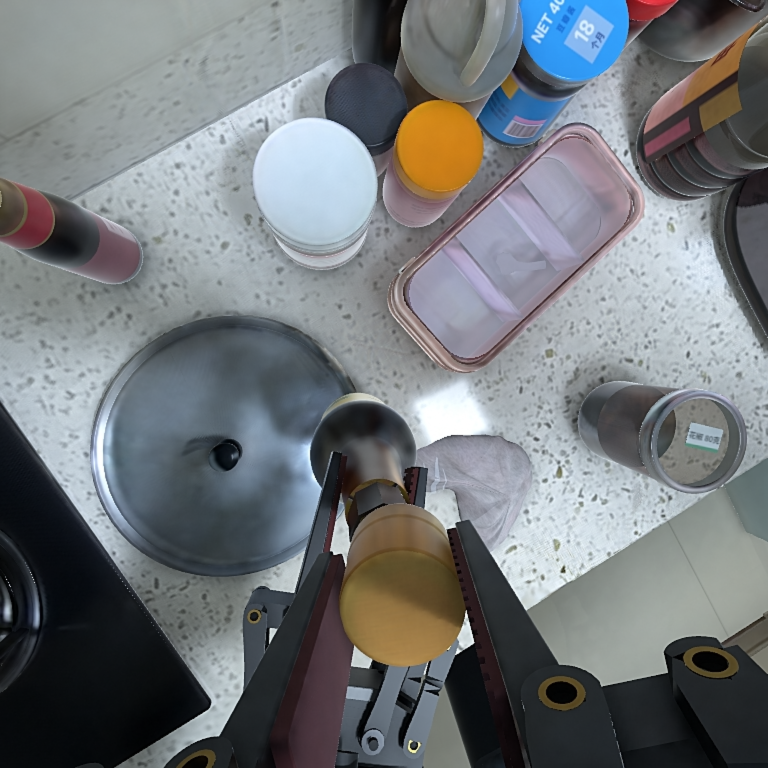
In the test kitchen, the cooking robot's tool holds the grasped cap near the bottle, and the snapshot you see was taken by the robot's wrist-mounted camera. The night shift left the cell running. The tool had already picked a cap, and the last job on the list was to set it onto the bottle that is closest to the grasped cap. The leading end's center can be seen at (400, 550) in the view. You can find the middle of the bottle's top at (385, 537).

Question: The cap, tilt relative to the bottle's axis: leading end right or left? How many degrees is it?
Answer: Right, 8°

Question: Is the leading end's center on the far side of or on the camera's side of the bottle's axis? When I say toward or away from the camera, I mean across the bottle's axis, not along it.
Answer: Camera's side

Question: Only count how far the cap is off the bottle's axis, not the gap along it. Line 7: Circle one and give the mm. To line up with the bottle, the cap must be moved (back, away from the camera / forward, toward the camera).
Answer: Back, away from the camera, 8 mm

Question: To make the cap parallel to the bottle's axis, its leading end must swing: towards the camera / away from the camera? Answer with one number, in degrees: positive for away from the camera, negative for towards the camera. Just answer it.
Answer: 1

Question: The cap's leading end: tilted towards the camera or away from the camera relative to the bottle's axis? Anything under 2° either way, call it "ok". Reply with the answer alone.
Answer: ok
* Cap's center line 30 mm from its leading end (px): (402, 605)
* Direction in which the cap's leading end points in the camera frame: [0.02, -0.14, 0.99]
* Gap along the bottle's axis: 33 mm
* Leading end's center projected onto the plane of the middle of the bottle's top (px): (389, 514)
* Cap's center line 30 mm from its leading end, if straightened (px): (416, 599)
